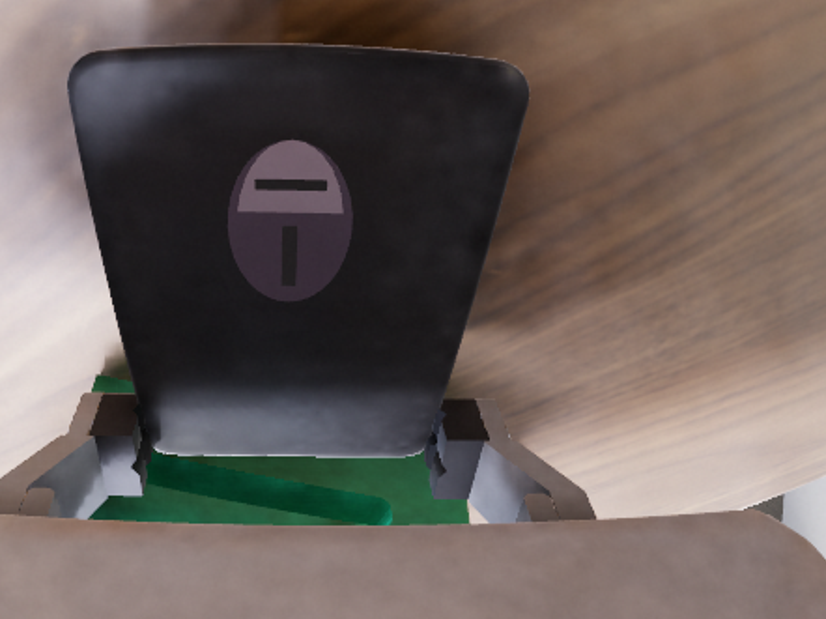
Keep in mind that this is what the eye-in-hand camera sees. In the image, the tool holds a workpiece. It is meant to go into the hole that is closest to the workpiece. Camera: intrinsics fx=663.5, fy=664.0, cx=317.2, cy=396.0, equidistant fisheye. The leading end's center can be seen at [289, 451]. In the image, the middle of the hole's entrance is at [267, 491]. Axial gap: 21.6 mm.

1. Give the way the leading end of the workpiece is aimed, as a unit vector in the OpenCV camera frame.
[-0.05, 0.61, 0.79]
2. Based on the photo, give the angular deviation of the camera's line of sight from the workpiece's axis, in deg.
33
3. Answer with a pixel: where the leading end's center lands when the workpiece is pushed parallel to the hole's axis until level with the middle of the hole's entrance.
[267, 497]
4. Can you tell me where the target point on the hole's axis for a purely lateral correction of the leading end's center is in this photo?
[288, 446]
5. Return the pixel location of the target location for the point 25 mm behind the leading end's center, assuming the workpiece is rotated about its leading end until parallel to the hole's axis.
[320, 386]
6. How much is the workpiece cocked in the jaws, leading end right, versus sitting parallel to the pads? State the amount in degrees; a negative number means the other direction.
0
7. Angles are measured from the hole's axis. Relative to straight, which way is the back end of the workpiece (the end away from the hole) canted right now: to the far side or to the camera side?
Camera side
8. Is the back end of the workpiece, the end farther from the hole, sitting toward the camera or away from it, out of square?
Toward the camera
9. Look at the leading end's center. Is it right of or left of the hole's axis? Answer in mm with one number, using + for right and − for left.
+1
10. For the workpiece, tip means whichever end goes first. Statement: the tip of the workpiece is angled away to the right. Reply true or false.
true
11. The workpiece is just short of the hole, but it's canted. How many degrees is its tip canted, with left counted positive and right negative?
-13°
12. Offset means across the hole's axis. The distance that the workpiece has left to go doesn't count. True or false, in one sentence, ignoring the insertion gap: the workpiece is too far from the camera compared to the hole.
False, it is not too far from the camera.
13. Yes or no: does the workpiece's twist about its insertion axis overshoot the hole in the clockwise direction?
No
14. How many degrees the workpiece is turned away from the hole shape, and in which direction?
3° counterclockwise
